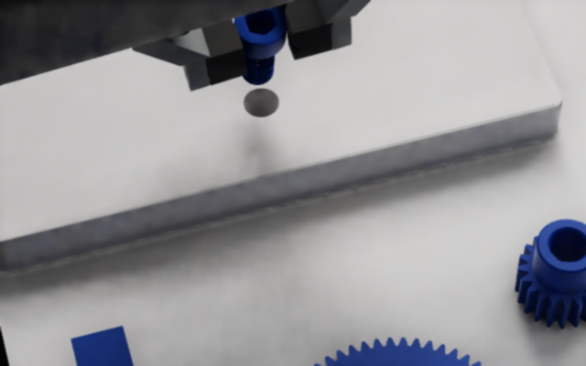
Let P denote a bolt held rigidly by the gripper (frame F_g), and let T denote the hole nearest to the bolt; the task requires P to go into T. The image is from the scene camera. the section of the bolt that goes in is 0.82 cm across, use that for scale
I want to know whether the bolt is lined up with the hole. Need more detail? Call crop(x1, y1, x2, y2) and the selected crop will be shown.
crop(180, 0, 350, 170)
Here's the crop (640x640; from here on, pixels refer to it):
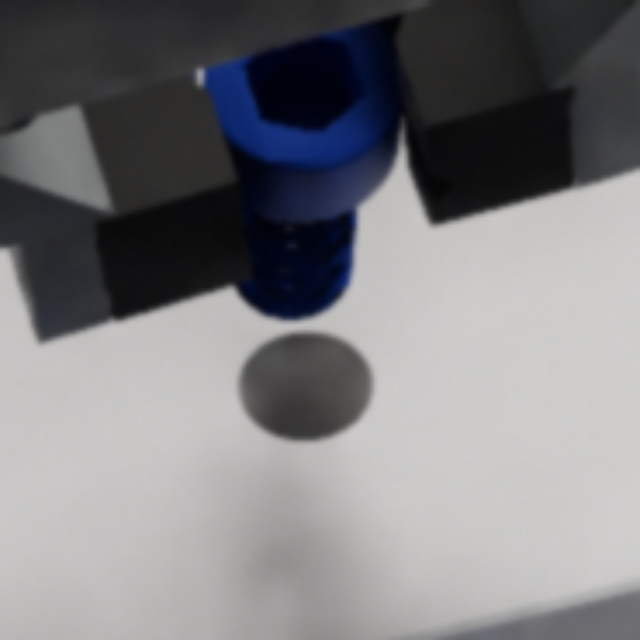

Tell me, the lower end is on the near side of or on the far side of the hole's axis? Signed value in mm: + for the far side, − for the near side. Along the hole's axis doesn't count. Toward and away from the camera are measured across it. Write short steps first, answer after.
Lower end at [291, 268], hole at [305, 385]
Gap along the axis ≈ 11.4 mm
Pushed straight in, it lands at [295, 368]
Its miss has a component of 17.5 px to the far side
Scale that way ≈ 11.78 px/mm
Offset = 17.5 / 11.78 = 1.5 mm
So: 1.5

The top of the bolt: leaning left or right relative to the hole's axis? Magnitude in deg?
3° right

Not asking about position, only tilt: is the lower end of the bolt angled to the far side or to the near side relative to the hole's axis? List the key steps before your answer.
Lower end at [291, 268]
20 mm back along its center line: [300, 136]
If it were straight, that would be at [282, 83]
The difference has a component of 49.3 px to the near side
At about 12.13 px/mm, that's 49.3 / 12.13 = 4.1 mm
Its top leans asin(4.1 / 20) = 12° that way, so its lower end points to the far side
So: Far side

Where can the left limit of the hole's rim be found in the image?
[239, 388]

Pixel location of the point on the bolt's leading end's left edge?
[229, 269]

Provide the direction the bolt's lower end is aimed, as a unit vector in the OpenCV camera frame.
[-0.05, 0.37, 0.93]
